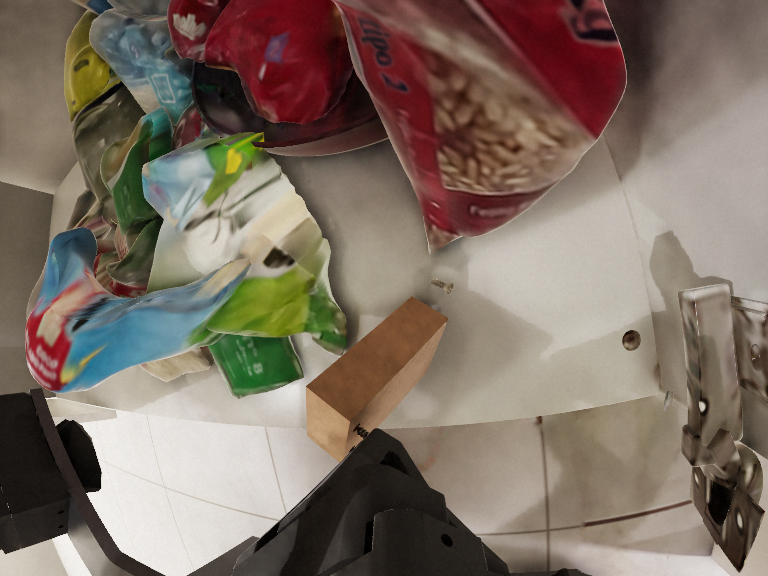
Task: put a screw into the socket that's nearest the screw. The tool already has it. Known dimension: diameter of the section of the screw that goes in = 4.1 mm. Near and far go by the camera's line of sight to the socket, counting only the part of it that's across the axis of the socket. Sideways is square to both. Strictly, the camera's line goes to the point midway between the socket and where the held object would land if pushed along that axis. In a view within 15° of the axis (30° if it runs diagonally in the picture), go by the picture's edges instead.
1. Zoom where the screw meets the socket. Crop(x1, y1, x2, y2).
crop(310, 380, 410, 480)
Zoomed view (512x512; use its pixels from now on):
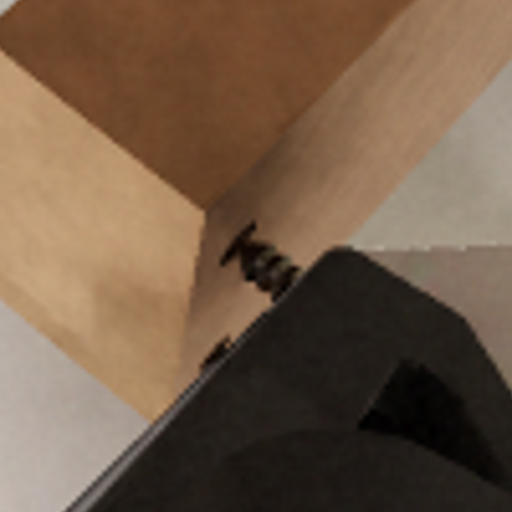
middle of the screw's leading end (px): (242, 248)
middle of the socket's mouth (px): (238, 244)
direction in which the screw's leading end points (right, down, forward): [-0.78, -0.50, 0.38]
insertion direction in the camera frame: [-0.79, -0.48, 0.37]
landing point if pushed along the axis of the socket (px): (234, 242)
